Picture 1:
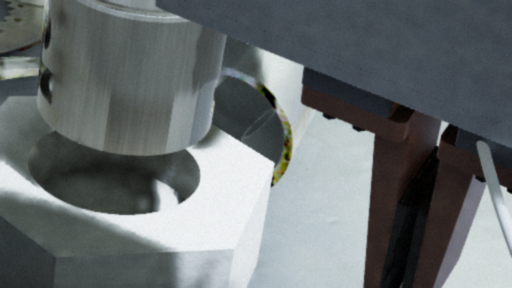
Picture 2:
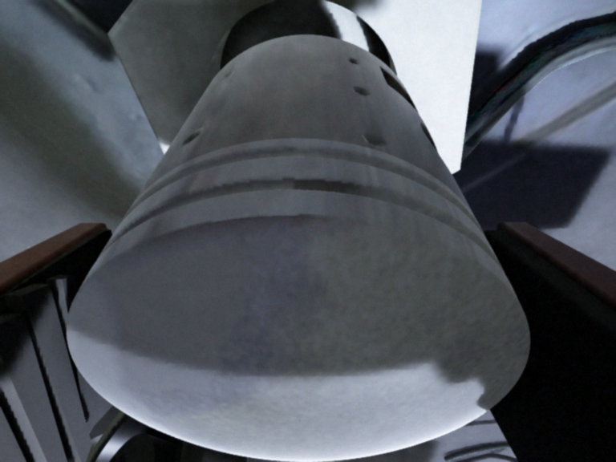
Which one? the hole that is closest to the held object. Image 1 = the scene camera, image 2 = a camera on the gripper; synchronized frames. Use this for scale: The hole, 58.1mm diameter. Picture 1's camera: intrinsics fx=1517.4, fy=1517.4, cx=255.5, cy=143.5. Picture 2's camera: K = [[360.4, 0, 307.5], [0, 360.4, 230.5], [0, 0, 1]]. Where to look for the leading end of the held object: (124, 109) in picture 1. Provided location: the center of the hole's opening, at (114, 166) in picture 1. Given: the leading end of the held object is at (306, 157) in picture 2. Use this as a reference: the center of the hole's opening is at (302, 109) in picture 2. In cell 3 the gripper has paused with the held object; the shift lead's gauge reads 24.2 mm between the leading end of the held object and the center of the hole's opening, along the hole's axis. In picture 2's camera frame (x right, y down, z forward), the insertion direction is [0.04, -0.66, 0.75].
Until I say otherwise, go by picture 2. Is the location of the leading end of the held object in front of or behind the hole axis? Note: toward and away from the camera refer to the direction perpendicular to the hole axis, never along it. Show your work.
Picture 2: leading end at (306, 157), hole at (302, 109)
Picture 1: leading end at (124, 109), hole at (114, 166)
Let g be the gap along the axis, d the offset away from picture 2's camera, and s the offset to the right in picture 2
s ≈ 2.6 mm
In picture 2 it looks 11.3 mm out along the axis: 0.39 g + 0.92 d - 0.03 s = 11.3
In picture 1 it looks 18.9 mm out along the axis: 0.85 g - 0.46 d - 0.26 s = 18.9
Solving: g = 24.2 mm, d = 2.1 mm
Answer: Behind

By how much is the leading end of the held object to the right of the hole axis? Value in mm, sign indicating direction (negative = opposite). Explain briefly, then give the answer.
Leading end at (306, 157), hole at (302, 109)
Gap along the axis ≈ 24.2 mm
Pushed straight in, it lands at (309, 117)
Its miss has a component of 8.4 px to the right
Scale that way ≈ 3.26 px/mm
Offset = 8.4 / 3.26 = 2.6 mm
Answer: 2.6

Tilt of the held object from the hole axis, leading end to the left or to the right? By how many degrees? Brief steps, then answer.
Leading end at (306, 157)
50 mm back along its center line: (300, 319)
If it were straight, that would be at (293, 320)
The difference has a component of 7.3 px to the right
At about 6.51 px/mm, that's 7.3 / 6.51 = 1.1 mm
Its tail end leans asin(1.1 / 50) = 1° that way, so its leading end points to the left
Answer: 1° left

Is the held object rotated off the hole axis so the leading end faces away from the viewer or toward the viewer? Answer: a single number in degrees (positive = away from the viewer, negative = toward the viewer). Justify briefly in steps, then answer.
Leading end at (306, 157)
50 mm back along its center line: (300, 319)
If it were straight, that would be at (293, 320)
The difference has a component of 1.5 px toward the viewer
At about 3.84 px/mm, that's 1.5 / 3.84 = 0.4 mm
Its tail end leans asin(0.4 / 50) = 0° that way
Answer: 0
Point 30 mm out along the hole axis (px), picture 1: (123, 88)
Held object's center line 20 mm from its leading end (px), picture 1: (132, 55)
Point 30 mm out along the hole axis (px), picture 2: (295, 159)
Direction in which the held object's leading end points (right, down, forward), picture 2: [0.02, -0.65, 0.76]
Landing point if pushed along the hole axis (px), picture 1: (117, 171)

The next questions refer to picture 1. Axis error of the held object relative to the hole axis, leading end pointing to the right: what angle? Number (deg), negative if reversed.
-1

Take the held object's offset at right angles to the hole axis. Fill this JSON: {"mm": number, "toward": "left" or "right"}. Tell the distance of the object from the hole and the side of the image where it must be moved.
{"mm": 1.1, "toward": "left"}

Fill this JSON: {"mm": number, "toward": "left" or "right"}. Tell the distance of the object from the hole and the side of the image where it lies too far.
{"mm": 1.1, "toward": "right"}
